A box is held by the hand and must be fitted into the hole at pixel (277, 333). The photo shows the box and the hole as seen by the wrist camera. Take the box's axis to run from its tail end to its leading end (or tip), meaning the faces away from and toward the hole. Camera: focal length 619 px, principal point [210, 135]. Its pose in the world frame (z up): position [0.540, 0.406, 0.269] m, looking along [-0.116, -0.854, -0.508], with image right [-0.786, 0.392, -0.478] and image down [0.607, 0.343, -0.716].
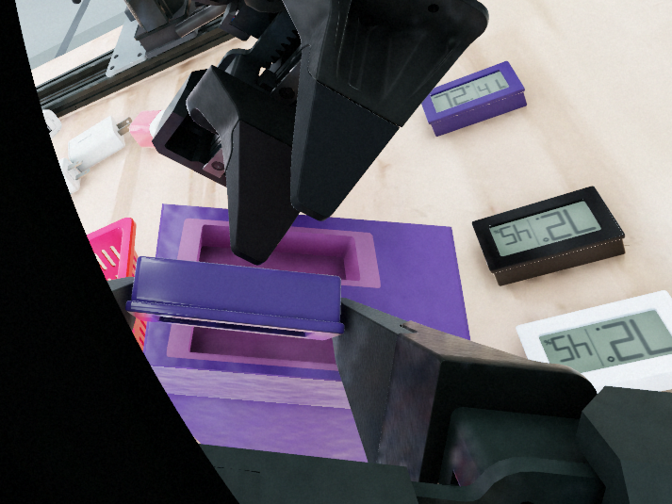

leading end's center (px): [233, 306]
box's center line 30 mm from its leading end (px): [236, 294]
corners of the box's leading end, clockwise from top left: [145, 272], [325, 291], [323, 340], [139, 320]
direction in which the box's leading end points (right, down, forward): [0.01, 0.36, 0.93]
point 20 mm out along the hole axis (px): [285, 314]
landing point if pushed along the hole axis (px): [228, 329]
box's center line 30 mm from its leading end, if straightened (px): [240, 268]

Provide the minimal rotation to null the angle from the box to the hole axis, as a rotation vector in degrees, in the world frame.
[9, -7, 8]

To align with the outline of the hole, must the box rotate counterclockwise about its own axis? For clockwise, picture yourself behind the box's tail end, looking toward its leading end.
yes

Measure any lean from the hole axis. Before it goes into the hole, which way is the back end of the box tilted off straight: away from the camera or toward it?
The back end is tilted 14° toward the camera.

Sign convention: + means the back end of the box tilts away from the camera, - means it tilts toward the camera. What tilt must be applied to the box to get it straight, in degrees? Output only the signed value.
+14

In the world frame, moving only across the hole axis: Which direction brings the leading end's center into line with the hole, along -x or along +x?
-x

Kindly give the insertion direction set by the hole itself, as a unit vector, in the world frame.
[0.28, -0.52, -0.81]
